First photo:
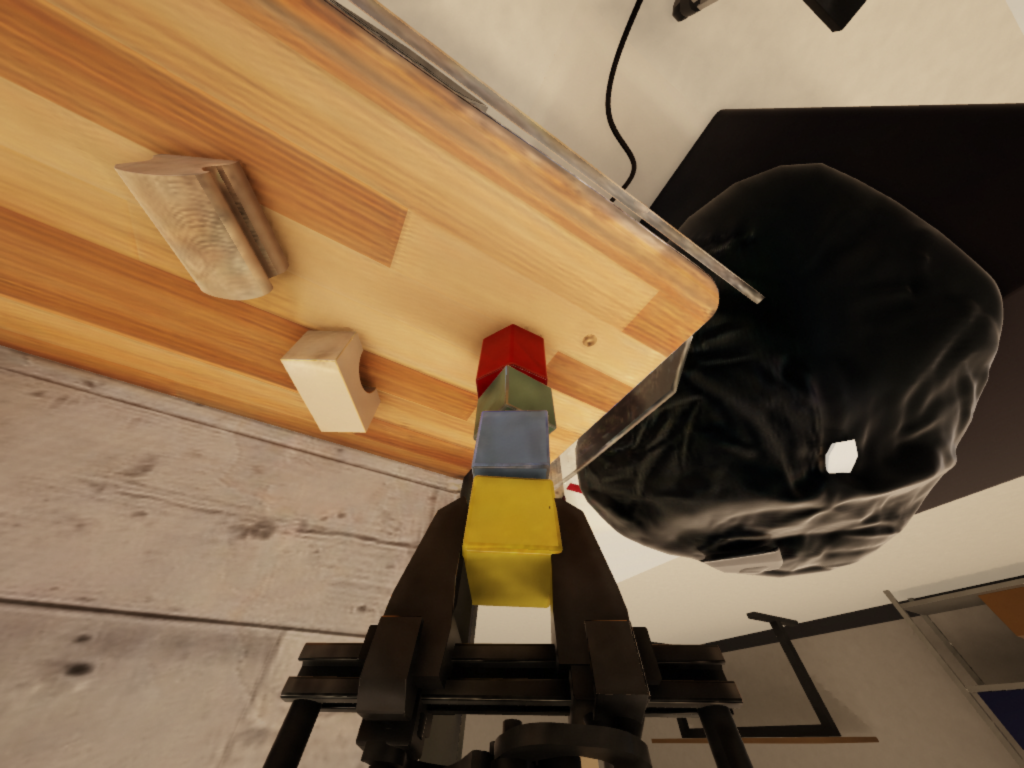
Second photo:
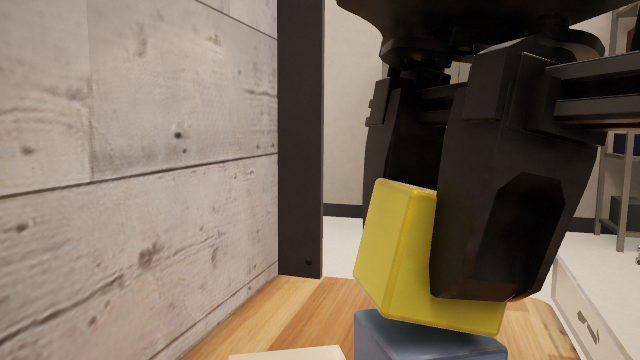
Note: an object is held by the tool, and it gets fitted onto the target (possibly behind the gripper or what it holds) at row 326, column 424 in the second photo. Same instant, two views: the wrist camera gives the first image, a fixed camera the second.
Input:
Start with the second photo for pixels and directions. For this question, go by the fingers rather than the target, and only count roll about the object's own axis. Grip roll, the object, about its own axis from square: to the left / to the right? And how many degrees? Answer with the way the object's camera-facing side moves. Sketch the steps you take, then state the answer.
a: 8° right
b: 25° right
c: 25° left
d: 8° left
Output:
Across its leading end, its midline runs from x=363, y=295 to x=469, y=315
Square in the fingers, that would run from x=365, y=298 to x=465, y=312
So it's rolled about 8° to the left
So: d
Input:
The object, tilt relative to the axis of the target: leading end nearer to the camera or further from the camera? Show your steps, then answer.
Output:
Leading end at x=417, y=305
10 mm back along its center line: x=427, y=268
If it were straight, that would be at x=418, y=267
The difference has a component of 1.3 px further from the camera
At about 1.21 px/mm, that's 1.3 / 1.21 = 1.1 mm
Its tail end leans asin(1.1 / 10) = 6° that way, so its leading end points nearer to the camera
So: Nearer
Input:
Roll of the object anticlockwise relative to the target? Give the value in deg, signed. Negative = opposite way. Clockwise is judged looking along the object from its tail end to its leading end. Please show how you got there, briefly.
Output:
Across its leading end, its midline runs from x=363, y=295 to x=469, y=315
Matched to the target, that would run from x=365, y=297 to x=466, y=313
So it's rolled about 5° clockwise
So: -5
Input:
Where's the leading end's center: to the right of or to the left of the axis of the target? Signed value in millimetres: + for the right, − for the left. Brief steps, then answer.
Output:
Leading end at x=417, y=305, target at x=424, y=326
Gap along the axis ≈ 5.6 mm
Pushed straight on, it lands at x=416, y=326
Its miss has a component of 7.7 px to the left
Scale that way ≈ 4.01 px/mm
Offset = 7.7 / 4.01 = 1.9 mm
So: -1.9
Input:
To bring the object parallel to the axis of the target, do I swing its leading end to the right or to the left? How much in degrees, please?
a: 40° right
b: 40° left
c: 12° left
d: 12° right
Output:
d
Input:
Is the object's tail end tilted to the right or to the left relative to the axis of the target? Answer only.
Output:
Right
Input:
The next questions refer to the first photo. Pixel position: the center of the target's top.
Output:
x=511, y=487
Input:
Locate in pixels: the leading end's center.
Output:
x=510, y=503
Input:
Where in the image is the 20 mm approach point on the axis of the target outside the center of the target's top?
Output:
x=511, y=540
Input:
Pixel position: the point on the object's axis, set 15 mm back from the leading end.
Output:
x=510, y=539
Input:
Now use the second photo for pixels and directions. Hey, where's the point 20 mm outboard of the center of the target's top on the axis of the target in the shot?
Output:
x=427, y=250
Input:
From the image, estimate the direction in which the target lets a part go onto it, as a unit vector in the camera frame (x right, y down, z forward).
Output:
[-0.01, 0.99, 0.12]
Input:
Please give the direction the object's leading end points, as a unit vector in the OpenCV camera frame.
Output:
[-0.24, 0.97, 0.06]
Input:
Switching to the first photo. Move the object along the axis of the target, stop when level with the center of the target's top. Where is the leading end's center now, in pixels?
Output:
x=510, y=490
